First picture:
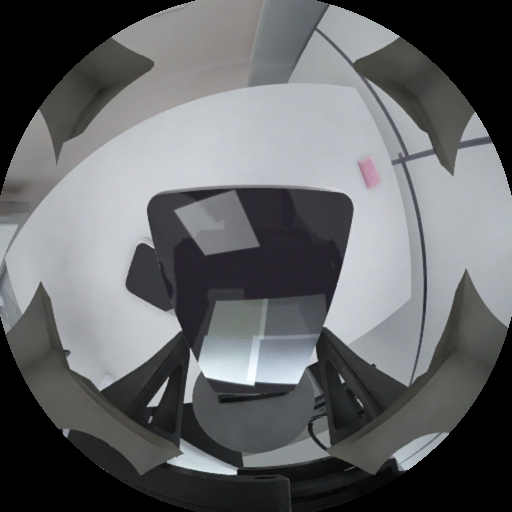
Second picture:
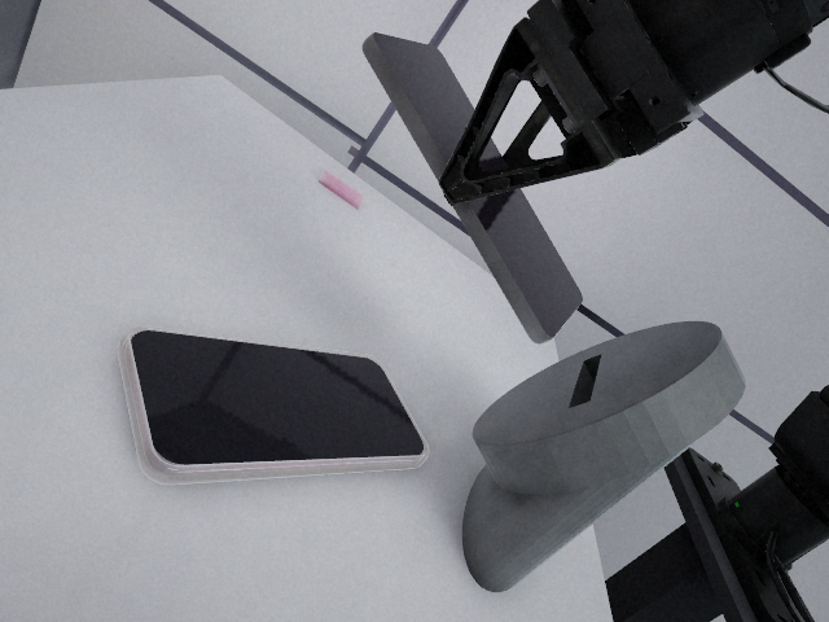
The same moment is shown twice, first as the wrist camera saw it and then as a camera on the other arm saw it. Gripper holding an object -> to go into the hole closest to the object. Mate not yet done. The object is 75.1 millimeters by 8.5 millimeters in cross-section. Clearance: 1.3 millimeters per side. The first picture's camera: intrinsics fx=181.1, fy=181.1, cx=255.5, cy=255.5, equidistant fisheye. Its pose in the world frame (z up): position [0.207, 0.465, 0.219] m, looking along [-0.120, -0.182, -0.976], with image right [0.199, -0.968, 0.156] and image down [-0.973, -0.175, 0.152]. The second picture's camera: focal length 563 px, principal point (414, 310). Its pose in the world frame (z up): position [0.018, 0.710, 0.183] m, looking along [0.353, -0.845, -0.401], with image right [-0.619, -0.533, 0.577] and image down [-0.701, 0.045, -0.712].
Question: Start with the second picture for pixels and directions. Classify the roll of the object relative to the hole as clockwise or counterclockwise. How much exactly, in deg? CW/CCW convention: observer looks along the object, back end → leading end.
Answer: 8° clockwise
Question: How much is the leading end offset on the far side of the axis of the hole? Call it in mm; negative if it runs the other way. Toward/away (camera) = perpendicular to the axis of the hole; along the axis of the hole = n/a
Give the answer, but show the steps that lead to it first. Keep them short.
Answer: The second picture: leading end at (563, 322), hole at (586, 378)
The first picture: leading end at (253, 390), hole at (253, 395)
Let g be the gap along the axis, d the offset away from the second picture's camera, and s the offset to the right in the second picture
s ≈ 2.0 mm
In the second picture it looks 30.9 mm out along the axis: 0.97 g + 0.26 d = 30.9
In the first picture it looks -0.1 mm across the axis (right is positive): 0.91 d + 0.41 s = -0.1
Solving: g = 32.1 mm, d = -1.0 mm
Answer: -1.0
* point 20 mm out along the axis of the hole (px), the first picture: (253, 391)
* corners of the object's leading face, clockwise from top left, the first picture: (217, 384), (290, 384), (291, 391), (216, 392)
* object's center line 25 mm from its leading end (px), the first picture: (253, 380)
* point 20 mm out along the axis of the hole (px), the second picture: (569, 344)
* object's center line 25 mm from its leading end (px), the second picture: (538, 281)
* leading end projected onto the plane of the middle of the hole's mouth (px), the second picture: (590, 377)
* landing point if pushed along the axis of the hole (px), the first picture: (253, 397)
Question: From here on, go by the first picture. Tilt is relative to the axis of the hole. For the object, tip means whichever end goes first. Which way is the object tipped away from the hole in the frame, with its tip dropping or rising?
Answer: dropping
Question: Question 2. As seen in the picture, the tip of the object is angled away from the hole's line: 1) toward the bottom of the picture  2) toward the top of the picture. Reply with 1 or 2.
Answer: 1
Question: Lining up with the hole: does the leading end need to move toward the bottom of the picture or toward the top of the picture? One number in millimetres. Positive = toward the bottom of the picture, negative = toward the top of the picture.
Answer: -2.3
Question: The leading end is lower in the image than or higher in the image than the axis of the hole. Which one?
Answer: lower
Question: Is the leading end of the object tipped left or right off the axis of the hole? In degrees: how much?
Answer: 1° right
